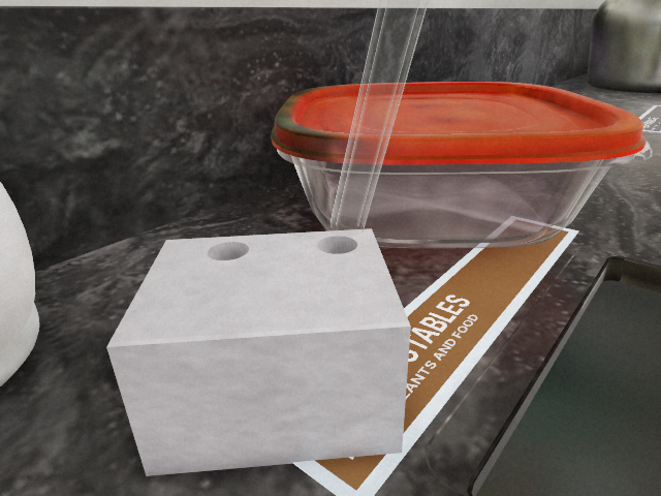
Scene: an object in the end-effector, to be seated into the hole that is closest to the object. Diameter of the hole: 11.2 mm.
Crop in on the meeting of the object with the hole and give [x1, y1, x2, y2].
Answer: [250, 110, 420, 280]
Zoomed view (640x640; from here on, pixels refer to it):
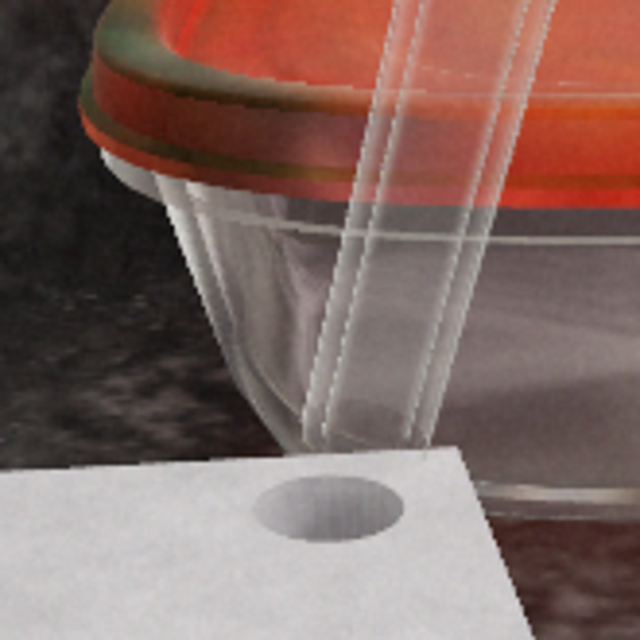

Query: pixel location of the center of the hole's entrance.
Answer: (328, 507)

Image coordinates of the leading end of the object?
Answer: (364, 437)

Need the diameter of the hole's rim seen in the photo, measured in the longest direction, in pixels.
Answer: 152 px

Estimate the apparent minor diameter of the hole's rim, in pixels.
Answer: 67 px

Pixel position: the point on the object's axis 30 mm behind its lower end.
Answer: (456, 71)

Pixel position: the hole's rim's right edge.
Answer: (404, 506)

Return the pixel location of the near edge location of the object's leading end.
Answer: (362, 476)

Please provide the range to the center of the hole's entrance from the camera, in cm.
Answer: 12.6 cm

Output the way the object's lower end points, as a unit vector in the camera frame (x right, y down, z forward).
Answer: [-0.18, 0.77, 0.62]

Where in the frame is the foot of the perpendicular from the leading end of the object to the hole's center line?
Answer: (327, 472)

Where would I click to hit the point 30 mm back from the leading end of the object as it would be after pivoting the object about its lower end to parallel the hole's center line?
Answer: (361, 35)

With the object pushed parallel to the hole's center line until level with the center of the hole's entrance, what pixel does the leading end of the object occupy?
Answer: (364, 471)

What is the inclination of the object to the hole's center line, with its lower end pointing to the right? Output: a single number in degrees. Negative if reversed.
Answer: -12

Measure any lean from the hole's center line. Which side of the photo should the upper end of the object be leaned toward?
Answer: The left.

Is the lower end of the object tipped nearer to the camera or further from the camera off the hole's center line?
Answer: Further

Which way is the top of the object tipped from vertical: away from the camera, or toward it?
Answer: toward

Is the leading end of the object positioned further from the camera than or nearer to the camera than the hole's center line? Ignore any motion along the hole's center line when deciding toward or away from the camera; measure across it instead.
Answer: Further

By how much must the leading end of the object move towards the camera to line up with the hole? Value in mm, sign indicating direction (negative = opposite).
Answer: 6.1

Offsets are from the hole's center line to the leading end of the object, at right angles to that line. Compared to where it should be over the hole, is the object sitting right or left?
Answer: right

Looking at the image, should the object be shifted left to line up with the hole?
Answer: Yes
